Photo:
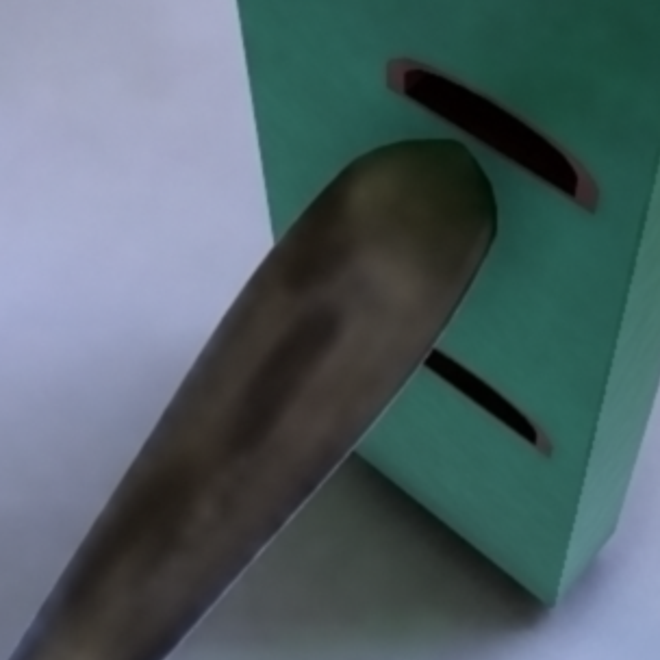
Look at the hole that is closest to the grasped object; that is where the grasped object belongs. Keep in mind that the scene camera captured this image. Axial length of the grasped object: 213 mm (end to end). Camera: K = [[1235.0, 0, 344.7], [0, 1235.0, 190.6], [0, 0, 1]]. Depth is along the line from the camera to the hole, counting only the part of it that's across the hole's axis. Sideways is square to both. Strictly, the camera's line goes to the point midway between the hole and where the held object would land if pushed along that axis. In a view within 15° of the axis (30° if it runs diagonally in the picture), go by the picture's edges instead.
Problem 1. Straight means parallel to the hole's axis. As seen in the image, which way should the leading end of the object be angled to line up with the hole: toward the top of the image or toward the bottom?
bottom

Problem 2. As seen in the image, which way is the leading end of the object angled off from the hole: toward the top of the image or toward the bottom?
top

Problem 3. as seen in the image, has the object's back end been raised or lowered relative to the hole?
it's been lowered.
